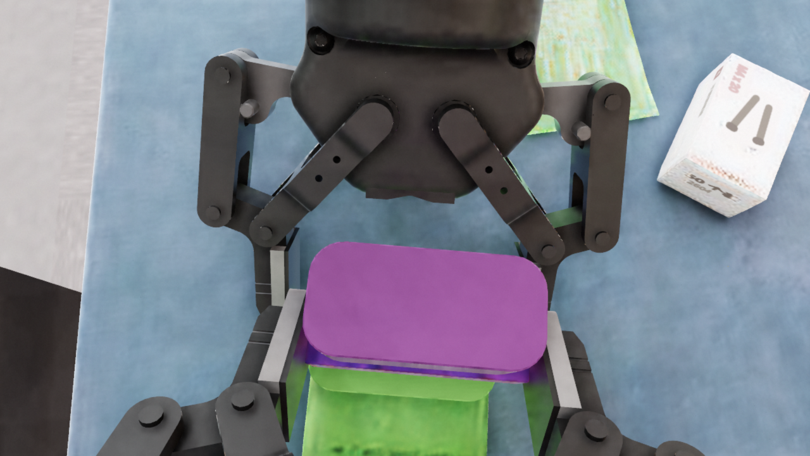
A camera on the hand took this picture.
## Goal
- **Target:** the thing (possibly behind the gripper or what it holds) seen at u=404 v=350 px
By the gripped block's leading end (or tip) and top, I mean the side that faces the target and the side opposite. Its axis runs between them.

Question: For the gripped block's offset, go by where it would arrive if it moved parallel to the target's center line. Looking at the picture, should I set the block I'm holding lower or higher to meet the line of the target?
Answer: lower
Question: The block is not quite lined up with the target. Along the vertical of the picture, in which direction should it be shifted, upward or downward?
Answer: Downward
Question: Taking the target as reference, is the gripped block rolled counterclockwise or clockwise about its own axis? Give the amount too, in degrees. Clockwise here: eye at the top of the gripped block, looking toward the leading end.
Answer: 0.4 degrees clockwise
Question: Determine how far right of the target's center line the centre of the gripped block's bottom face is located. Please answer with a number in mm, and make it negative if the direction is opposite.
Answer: 4.3
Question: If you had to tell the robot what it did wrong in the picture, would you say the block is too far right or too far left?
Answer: I'd say it's too far right.
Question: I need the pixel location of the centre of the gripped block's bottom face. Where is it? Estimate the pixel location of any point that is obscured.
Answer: (418, 324)
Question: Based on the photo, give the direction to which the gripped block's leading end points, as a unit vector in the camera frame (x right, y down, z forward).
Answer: [-0.02, 0.27, 0.96]
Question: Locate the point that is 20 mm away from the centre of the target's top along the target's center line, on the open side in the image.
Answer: (406, 345)
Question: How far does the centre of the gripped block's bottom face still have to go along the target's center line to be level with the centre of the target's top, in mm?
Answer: Hard to tell from nearly end-on: roughly 0 to 21 mm. A side view would help.
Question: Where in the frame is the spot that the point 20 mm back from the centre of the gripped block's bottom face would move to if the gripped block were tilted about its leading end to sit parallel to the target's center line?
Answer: (421, 316)
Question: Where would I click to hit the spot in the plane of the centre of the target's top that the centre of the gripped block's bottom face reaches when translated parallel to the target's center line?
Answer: (417, 325)
